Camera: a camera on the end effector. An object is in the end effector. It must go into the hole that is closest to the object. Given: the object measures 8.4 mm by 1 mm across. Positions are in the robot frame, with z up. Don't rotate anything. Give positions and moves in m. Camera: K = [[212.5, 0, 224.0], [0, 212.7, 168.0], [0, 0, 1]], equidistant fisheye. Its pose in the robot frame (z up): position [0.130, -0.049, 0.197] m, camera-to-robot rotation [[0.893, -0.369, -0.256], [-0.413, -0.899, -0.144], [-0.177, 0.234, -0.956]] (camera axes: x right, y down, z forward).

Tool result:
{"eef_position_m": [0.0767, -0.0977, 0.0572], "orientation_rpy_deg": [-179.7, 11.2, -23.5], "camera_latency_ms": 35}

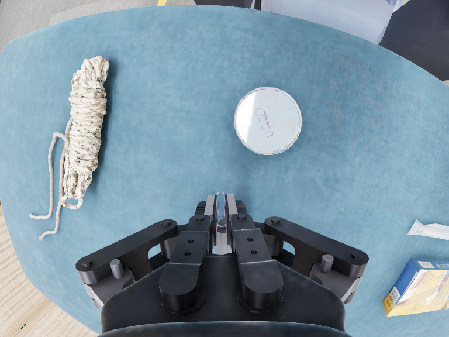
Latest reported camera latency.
35 ms
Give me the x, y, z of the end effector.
[0.0767, -0.0977, 0.0572]
